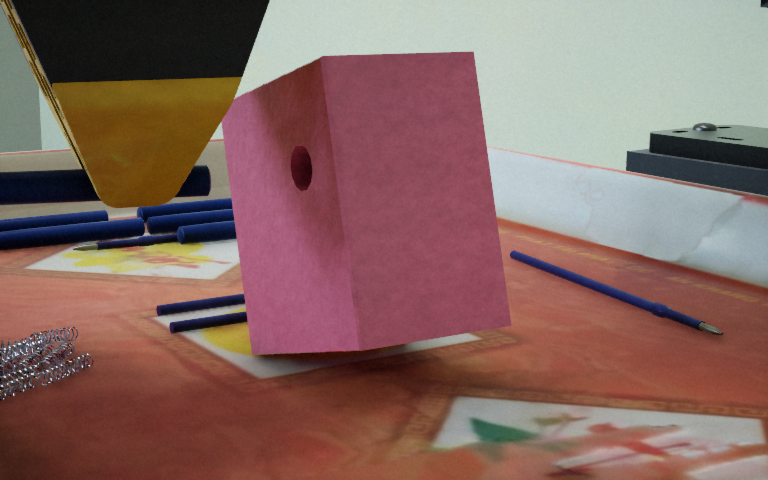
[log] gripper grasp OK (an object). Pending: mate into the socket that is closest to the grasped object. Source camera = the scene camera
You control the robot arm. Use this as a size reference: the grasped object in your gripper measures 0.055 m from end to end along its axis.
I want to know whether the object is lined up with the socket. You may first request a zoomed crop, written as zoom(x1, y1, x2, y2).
zoom(140, 80, 330, 270)
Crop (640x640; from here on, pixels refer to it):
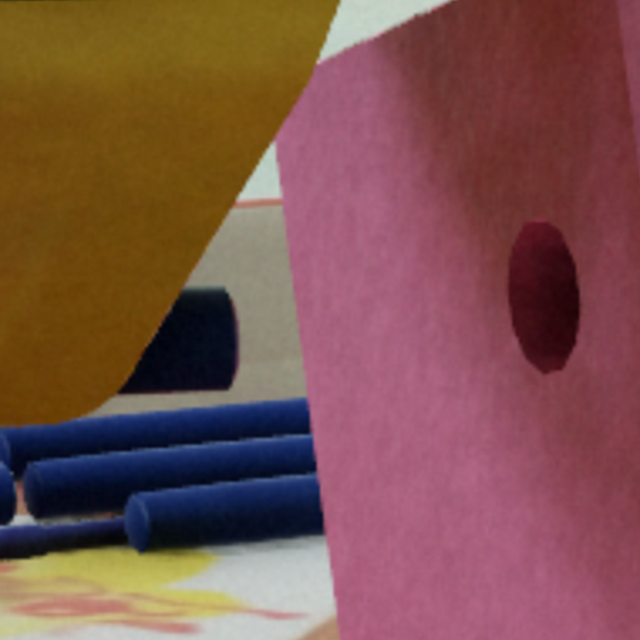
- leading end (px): (232, 337)
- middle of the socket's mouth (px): (543, 296)
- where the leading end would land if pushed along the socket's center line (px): (525, 313)

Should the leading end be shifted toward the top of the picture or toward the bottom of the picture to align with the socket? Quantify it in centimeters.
up, 0.11 cm

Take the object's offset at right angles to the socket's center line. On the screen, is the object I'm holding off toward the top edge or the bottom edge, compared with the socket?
bottom

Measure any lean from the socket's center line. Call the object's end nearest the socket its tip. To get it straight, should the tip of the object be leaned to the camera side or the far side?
Lean it 12° to the far side.

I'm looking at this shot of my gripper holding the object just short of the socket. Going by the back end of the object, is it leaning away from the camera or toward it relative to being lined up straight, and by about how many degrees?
Away from the camera, 12°

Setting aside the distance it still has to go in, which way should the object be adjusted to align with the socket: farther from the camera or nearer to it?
Nearer

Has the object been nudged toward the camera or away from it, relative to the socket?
Away from it

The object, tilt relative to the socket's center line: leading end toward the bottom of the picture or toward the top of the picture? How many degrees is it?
down, 2°
